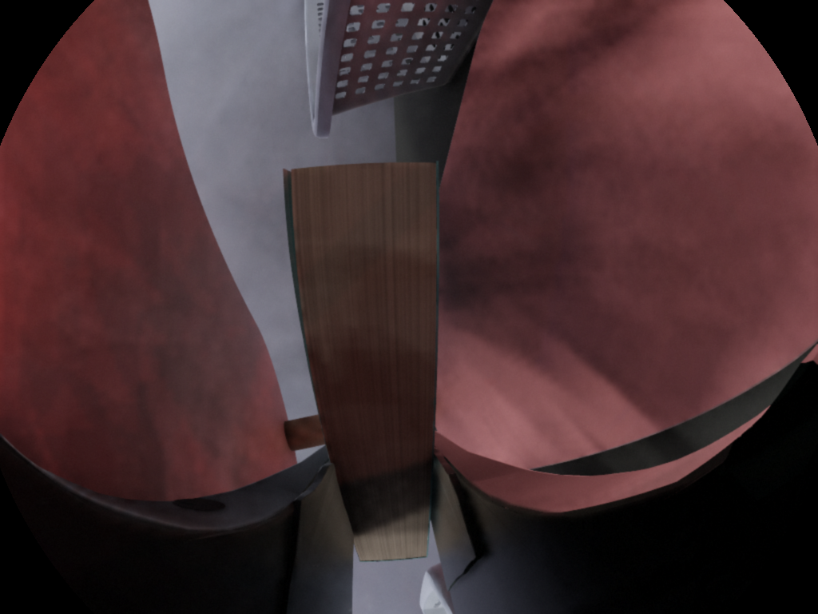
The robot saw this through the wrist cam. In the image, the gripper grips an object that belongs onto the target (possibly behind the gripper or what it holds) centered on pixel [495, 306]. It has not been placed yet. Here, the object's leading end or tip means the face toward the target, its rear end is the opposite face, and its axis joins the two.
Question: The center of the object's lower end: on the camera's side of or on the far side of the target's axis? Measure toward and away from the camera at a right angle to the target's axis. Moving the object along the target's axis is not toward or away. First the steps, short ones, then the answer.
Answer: Leading end at x=399, y=312, target at x=495, y=306
Gap along the axis ≈ 49.8 mm
Pushed straight on, it lands at x=479, y=296
Its miss has a component of 13.4 px away from the camera
Scale that way ≈ 0.9 px/mm
Offset = 13.4 / 0.9 = 14.9 mm
Final answer: far side
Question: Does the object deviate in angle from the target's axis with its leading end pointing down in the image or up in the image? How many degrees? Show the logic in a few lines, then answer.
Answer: Leading end at x=399, y=312
20 mm back along its center line: x=362, y=314
If it were straight, that would be at x=363, y=320
The difference has a component of 6.0 px up in the image
At about 1.89 px/mm, that's 6.0 / 1.89 = 3.2 mm
Its rear end leans asin(3.2 / 20) = 9° that way, so its leading end points down in the image
Final answer: down, 9°
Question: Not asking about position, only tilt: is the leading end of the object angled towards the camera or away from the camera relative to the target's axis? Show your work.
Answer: If it were straight, the object would be seen about 75° from end-on
It's seen about 86° from end-on
Its rear end leans 86 - 75 = 11° away from the camera, so its leading end points towards the camera
Final answer: towards
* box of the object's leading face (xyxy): [388, 160, 438, 557]
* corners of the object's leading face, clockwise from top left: x=388, y=200, x=438, y=160, x=427, y=557, x=392, y=340
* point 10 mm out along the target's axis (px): x=479, y=310
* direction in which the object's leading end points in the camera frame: [0.99, -0.05, 0.10]
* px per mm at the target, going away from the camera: 1.0
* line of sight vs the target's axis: 57°
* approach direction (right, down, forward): [0.94, -0.19, 0.29]
